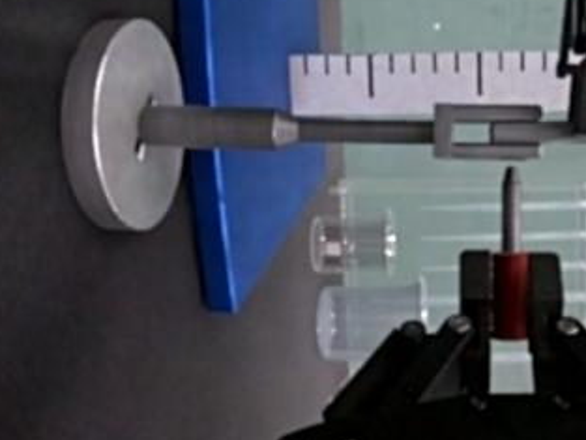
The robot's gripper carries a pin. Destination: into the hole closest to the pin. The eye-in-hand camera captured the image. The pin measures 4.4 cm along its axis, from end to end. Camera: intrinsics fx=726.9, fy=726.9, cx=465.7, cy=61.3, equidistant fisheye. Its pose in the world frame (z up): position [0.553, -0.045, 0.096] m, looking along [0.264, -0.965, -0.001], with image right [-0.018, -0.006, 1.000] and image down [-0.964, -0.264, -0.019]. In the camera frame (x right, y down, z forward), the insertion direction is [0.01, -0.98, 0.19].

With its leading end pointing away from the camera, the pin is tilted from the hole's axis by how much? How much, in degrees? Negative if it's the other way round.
0.0

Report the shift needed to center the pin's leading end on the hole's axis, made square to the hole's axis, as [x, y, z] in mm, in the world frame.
[-0.4, 5.5, -0.1]

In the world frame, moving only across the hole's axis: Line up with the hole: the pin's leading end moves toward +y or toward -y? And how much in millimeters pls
Unclear from this view: probably between 11.0 mm -y and 12.0 mm +y. I'd look again from closer, or from another side.

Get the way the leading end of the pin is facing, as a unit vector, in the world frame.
[1.00, 0.07, 0.03]

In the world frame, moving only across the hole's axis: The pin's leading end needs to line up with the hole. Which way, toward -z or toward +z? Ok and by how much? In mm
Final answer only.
0.1 mm -z

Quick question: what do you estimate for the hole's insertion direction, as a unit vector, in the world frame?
[1.00, 0.07, 0.03]

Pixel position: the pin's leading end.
(511, 166)

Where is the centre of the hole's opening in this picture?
(512, 159)

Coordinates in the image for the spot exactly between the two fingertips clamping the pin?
(508, 274)

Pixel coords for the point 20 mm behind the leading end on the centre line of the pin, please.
(510, 245)

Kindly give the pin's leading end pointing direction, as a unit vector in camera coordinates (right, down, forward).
[0.01, -0.98, 0.19]

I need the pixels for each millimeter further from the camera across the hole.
0.3

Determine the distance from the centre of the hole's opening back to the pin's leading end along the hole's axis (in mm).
1.5

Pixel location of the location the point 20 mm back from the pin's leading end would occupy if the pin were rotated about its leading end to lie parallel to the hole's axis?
(510, 245)
